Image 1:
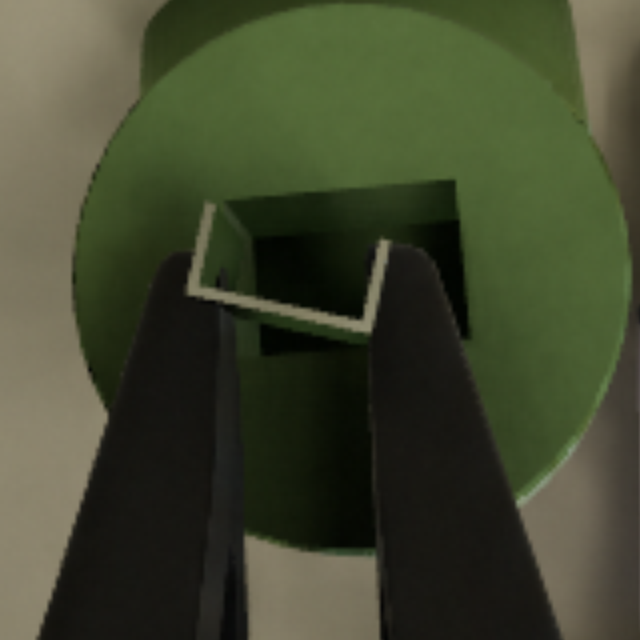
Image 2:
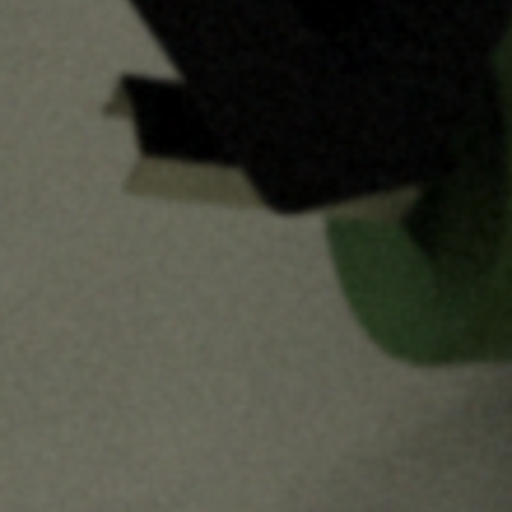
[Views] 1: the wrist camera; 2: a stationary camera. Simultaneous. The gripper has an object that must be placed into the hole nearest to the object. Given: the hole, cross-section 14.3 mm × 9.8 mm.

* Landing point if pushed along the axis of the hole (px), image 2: (425, 166)
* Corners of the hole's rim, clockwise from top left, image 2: (388, 76), (458, 163), (429, 262), (362, 173)
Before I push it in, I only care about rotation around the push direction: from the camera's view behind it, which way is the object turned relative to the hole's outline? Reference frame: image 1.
Clockwise
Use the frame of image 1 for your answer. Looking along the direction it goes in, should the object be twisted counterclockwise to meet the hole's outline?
Yes.
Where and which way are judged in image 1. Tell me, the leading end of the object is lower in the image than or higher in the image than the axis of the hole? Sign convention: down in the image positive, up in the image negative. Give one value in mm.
+1.8
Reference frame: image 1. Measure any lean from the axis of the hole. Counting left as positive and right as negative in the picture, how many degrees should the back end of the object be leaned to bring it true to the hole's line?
4°
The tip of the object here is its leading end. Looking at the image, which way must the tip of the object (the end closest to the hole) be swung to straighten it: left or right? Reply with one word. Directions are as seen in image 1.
right
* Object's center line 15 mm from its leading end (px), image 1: (294, 279)
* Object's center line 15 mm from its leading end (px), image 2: (236, 147)
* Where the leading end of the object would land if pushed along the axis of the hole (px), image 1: (307, 299)
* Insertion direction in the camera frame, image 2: [0.84, -0.05, 0.53]
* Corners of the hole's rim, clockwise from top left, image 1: (223, 200), (455, 178), (470, 339), (234, 358)
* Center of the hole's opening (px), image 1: (344, 268)
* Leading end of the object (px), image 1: (303, 293)
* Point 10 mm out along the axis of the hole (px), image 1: (331, 242)
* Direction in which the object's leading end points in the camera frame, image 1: [0.09, 0.14, 0.99]
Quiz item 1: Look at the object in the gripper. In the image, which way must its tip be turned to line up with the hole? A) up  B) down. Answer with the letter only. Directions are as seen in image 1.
B
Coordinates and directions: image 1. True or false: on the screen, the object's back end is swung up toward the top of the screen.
False
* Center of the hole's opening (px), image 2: (409, 168)
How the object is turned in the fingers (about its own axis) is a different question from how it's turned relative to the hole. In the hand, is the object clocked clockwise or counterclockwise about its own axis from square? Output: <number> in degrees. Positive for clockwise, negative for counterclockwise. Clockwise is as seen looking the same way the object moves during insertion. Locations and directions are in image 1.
+14
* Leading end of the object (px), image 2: (398, 166)
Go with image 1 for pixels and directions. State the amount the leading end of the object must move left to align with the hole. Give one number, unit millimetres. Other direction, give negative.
-2.3
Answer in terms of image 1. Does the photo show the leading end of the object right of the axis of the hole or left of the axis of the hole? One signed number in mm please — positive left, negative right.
+2.3
